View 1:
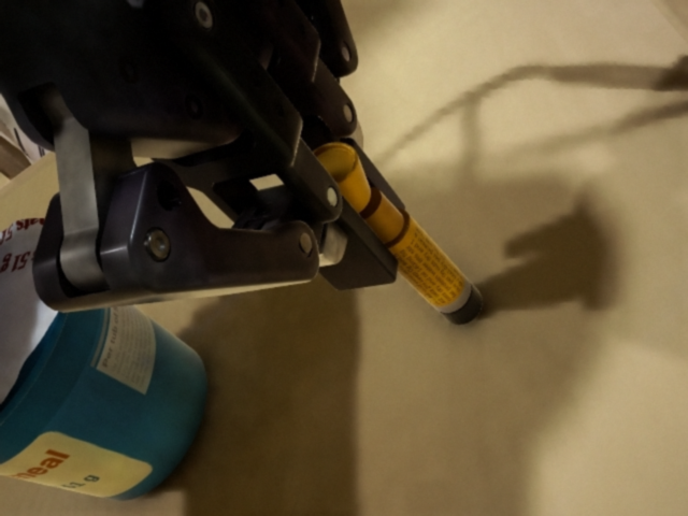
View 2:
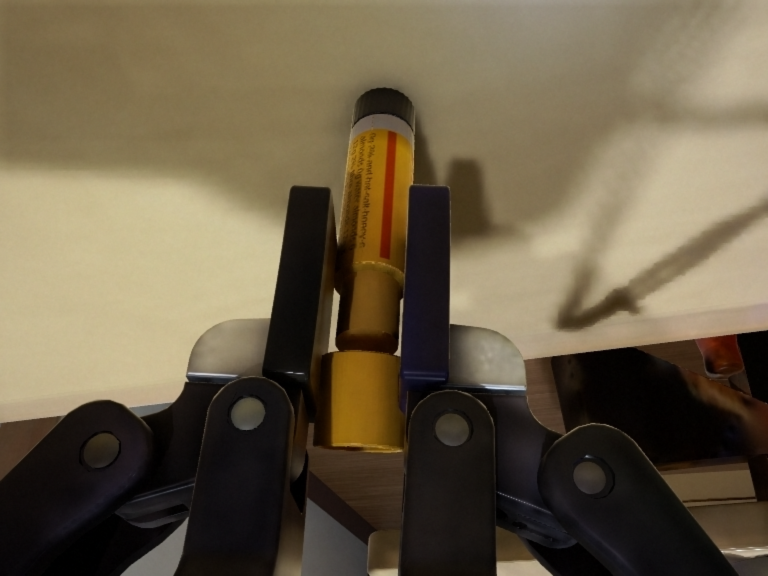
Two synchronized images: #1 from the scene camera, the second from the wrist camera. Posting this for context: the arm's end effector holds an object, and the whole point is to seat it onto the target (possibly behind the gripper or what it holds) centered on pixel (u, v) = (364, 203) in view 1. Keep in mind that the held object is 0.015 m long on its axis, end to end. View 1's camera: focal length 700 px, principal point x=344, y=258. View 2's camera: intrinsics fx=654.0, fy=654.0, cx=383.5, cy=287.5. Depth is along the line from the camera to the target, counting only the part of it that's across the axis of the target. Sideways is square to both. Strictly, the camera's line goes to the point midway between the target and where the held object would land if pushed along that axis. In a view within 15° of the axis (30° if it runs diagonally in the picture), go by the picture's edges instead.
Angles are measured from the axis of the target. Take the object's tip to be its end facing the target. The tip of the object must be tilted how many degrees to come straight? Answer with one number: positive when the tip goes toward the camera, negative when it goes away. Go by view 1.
+12.4°

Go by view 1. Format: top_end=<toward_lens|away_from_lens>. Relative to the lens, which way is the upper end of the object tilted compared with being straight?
top_end=toward_lens

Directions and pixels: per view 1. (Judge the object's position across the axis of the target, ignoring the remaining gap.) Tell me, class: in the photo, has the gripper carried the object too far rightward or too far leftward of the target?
It has carried it too far leftward.

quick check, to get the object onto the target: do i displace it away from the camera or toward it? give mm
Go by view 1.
toward the camera, 2.1 mm

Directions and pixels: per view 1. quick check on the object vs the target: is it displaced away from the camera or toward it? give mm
away from the camera, 2.1 mm

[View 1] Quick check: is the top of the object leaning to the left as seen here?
No.
